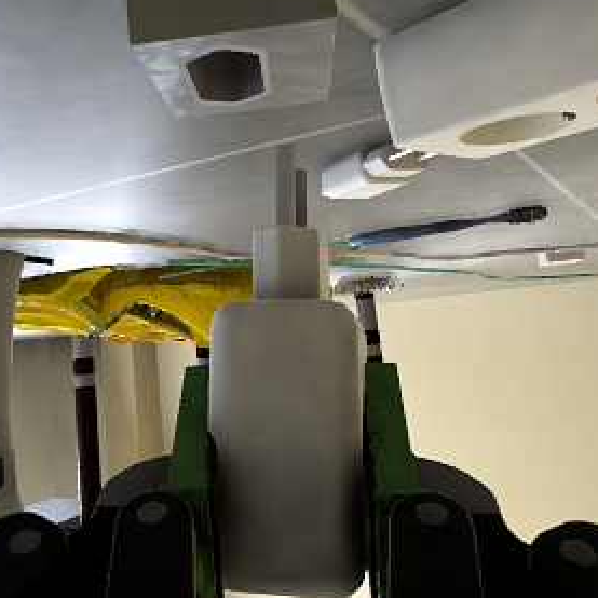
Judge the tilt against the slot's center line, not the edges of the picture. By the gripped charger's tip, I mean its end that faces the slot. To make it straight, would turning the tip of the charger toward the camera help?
Yes
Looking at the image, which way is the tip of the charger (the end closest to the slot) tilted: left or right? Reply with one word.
right
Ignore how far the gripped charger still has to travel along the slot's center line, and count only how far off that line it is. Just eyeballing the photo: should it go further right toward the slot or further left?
It should go further left.
